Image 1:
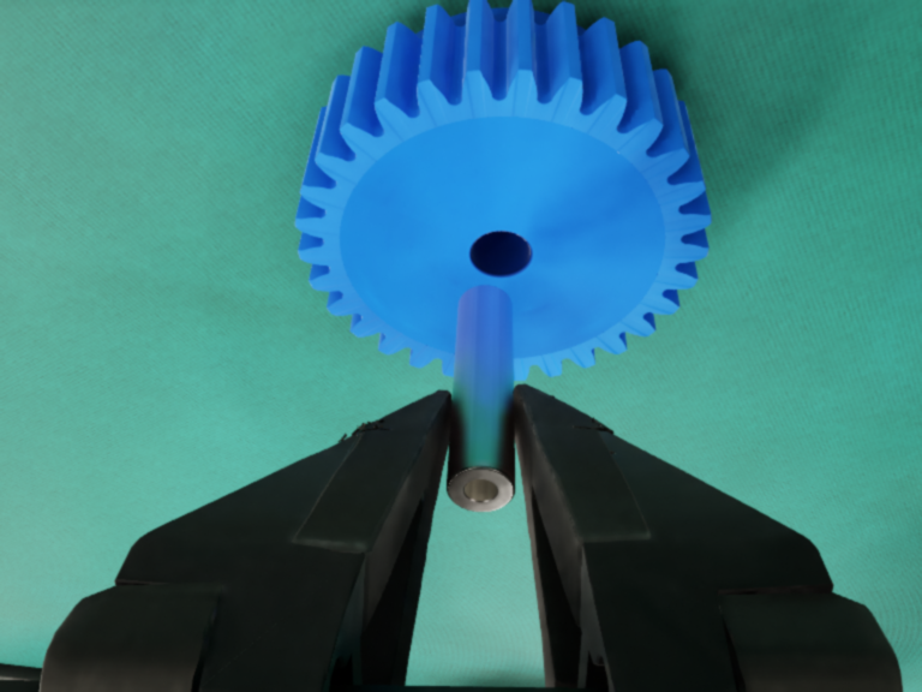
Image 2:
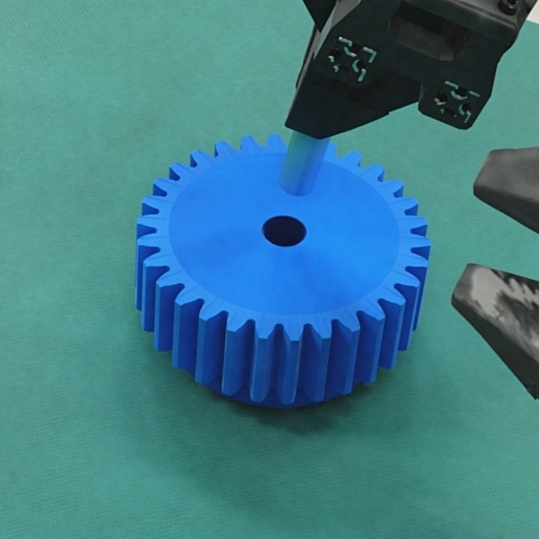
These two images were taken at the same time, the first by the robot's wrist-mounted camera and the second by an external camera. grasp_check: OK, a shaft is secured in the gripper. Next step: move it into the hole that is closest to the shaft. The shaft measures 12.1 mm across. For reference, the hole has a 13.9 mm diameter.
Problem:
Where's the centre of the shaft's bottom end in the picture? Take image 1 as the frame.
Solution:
(485, 306)
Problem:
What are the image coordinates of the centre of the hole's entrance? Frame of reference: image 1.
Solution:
(500, 254)
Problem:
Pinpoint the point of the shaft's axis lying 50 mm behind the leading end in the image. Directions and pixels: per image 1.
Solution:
(481, 476)
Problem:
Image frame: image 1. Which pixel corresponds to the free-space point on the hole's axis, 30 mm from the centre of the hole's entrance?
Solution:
(500, 350)
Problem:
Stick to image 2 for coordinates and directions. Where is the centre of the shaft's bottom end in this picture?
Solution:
(295, 183)
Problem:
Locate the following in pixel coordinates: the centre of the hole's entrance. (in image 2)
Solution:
(284, 230)
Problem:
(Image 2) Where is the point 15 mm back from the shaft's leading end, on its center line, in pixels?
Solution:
(306, 150)
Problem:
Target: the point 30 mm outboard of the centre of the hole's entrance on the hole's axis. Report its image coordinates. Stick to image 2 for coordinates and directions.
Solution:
(291, 163)
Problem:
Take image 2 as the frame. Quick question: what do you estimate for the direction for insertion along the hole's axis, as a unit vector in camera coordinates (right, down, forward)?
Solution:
[-0.07, 0.70, 0.71]
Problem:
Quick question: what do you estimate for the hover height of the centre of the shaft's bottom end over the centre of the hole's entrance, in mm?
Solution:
18.6 mm
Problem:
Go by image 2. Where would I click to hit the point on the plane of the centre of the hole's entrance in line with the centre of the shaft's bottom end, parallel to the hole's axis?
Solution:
(291, 224)
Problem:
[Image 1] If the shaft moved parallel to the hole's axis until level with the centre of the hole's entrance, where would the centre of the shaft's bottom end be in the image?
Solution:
(486, 249)
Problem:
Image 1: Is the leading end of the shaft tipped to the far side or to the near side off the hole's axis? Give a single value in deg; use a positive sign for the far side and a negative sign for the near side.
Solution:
9
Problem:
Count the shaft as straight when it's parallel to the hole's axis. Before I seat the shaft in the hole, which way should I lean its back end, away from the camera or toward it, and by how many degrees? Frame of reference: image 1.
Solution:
Away from the camera, by 9 degrees.
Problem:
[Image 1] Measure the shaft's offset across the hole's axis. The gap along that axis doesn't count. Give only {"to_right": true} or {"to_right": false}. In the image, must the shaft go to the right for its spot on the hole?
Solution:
{"to_right": true}
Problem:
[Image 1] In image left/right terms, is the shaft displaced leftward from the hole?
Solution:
Yes
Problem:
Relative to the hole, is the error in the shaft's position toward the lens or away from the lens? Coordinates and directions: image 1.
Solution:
Toward the lens
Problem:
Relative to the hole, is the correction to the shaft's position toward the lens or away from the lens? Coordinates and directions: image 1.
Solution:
Away from the lens
